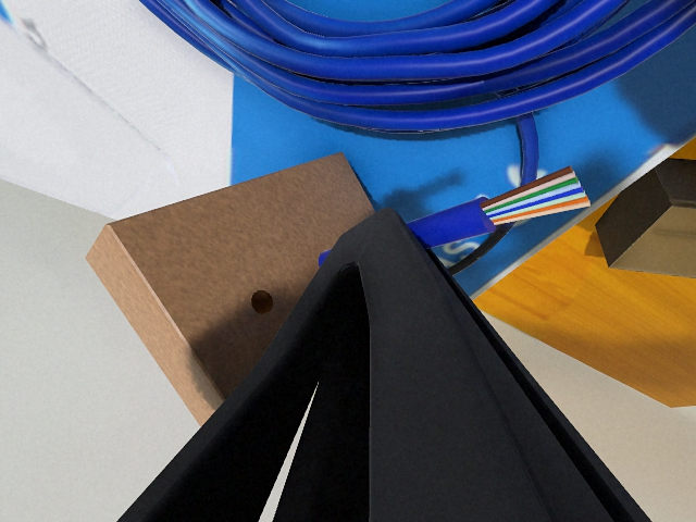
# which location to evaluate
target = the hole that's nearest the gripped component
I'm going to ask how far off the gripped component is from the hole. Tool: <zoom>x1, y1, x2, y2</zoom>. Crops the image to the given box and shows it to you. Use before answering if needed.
<zoom>200, 210, 350, 360</zoom>
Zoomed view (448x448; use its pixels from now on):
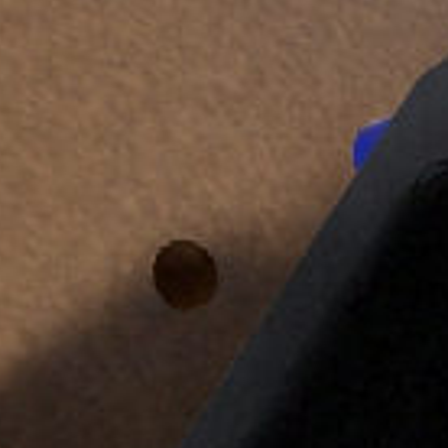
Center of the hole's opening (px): [186, 275]
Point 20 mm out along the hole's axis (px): [298, 227]
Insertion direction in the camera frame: [-0.69, 0.30, 0.65]
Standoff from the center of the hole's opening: 34.5 mm
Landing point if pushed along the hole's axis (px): [169, 254]
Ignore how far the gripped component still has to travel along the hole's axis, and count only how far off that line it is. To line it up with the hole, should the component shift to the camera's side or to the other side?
the other side
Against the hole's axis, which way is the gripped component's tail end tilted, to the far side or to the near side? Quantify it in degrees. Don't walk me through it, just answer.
6.1° to the near side
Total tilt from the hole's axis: 8.0°
